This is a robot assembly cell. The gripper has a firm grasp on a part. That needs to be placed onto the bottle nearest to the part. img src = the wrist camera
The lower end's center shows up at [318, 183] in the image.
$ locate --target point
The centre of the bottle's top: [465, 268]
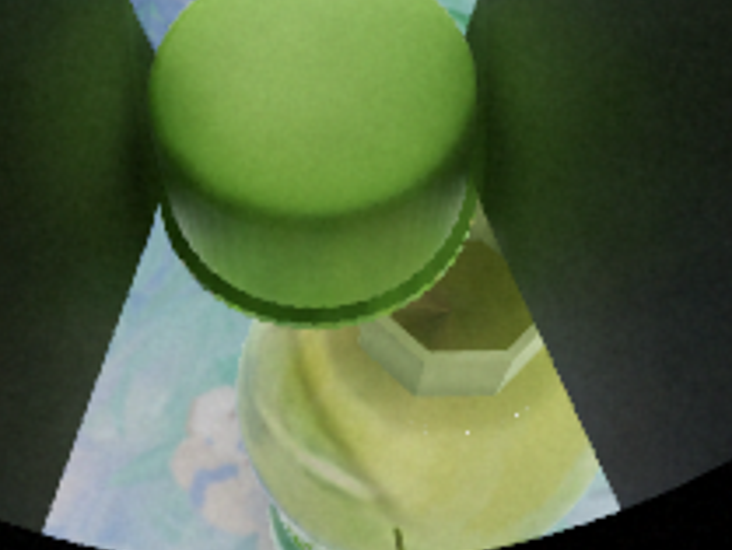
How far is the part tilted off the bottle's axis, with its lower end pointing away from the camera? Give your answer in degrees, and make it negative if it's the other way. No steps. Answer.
-1
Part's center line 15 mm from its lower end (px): [313, 102]
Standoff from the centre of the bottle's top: 22.7 mm
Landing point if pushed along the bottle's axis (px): [320, 268]
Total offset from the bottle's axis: 17.7 mm
